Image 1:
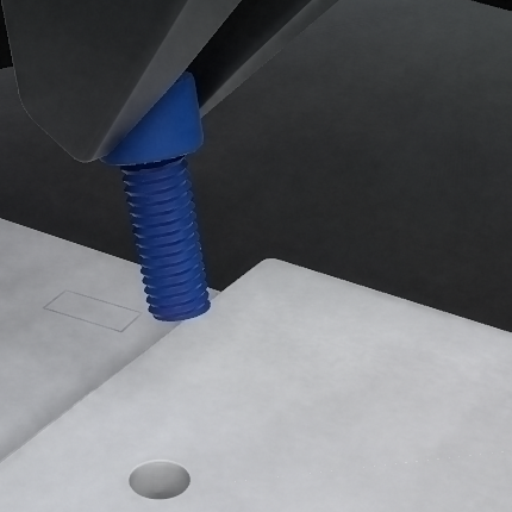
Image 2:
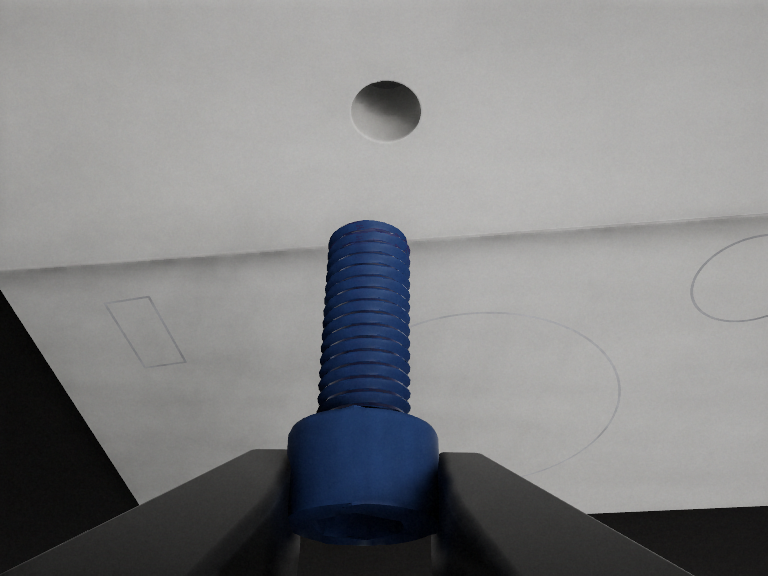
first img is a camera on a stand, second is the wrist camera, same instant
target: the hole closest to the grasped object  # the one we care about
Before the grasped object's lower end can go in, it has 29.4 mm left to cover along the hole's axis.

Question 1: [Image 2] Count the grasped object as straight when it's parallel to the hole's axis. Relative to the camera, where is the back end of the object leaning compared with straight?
Away from the camera

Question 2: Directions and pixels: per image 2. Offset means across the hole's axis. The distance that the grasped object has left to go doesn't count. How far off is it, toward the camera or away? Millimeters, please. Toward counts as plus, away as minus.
+2.8 mm
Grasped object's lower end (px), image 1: (180, 309)
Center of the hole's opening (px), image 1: (159, 478)
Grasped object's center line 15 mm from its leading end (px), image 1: (158, 195)
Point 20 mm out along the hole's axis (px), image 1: (157, 367)
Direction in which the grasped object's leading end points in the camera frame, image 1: [0.11, 0.84, 0.54]
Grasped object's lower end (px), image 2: (369, 244)
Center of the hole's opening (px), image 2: (385, 112)
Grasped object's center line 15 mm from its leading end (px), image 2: (366, 379)
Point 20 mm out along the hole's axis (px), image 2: (385, 208)
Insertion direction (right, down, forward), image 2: [0.01, -0.70, 0.71]
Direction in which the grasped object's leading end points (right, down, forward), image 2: [0.01, -0.85, 0.53]
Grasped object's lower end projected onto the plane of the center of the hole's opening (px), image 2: (373, 93)
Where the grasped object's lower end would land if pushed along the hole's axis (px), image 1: (180, 481)
